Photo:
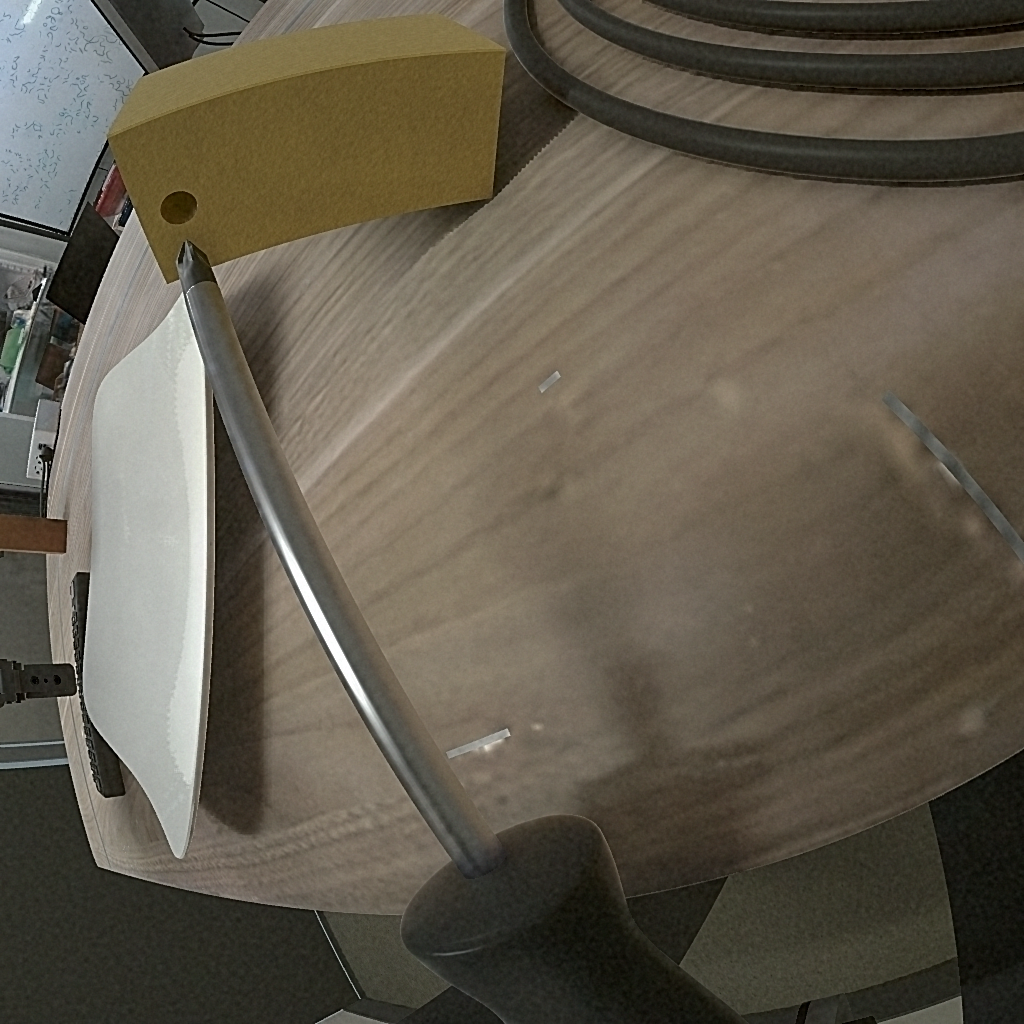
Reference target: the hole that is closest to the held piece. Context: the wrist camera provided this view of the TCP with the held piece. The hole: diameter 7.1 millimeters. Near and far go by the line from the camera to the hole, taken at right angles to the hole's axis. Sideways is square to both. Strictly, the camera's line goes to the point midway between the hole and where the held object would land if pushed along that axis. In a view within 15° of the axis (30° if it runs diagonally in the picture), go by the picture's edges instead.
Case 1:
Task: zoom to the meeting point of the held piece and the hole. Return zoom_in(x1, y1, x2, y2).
zoom_in(100, 140, 270, 310)
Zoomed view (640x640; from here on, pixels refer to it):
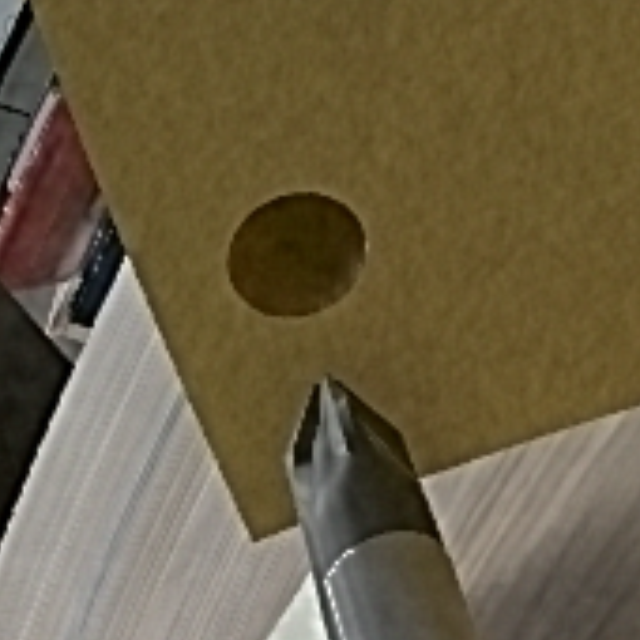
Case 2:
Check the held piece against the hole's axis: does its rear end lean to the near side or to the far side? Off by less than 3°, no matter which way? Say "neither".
Far side
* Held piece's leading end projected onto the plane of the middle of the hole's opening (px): (329, 334)
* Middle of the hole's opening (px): (296, 256)
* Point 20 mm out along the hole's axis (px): (277, 475)
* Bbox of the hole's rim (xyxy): [226, 192, 367, 318]
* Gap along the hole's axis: 5.1 mm
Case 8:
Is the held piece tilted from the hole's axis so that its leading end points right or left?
Left
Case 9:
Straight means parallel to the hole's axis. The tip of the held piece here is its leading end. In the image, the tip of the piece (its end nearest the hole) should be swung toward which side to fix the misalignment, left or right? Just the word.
right
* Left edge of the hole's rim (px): (226, 258)
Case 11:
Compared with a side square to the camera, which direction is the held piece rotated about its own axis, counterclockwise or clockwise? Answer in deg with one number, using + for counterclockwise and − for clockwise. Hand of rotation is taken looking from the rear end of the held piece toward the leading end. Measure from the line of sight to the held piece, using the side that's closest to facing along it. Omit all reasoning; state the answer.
+31.5
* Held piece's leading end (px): (326, 384)
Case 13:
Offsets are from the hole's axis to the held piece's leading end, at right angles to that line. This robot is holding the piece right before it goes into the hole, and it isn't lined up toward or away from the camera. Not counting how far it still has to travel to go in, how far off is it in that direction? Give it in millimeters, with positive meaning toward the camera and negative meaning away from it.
-4.5 mm
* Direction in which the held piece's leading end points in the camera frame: [-0.51, -0.84, 0.17]
